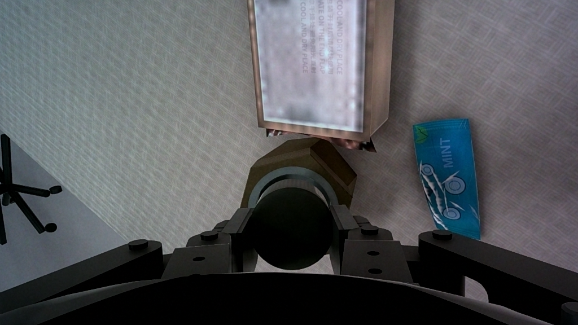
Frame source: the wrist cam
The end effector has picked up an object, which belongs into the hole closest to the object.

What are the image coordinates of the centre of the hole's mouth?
(293, 211)
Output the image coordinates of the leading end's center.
(292, 214)
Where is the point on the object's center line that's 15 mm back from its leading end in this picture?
(291, 224)
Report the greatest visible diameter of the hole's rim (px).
77 px
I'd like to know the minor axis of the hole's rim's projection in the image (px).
73 px
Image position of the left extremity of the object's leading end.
(256, 209)
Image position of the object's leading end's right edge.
(328, 219)
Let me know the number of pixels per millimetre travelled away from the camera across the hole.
2.1
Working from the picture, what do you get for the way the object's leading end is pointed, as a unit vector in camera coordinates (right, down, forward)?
[0.03, -0.10, 0.99]
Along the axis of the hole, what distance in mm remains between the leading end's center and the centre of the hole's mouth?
15.2 mm
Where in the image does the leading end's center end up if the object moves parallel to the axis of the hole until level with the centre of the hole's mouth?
(293, 204)
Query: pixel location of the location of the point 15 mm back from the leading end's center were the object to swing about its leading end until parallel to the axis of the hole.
(290, 226)
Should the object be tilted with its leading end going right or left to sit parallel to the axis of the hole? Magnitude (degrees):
right, 1 degree
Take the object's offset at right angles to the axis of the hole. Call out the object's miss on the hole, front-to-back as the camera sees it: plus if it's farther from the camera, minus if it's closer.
-3.4 mm
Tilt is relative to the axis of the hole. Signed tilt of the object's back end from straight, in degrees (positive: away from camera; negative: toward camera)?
-4°
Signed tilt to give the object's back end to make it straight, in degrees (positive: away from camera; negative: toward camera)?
+4°
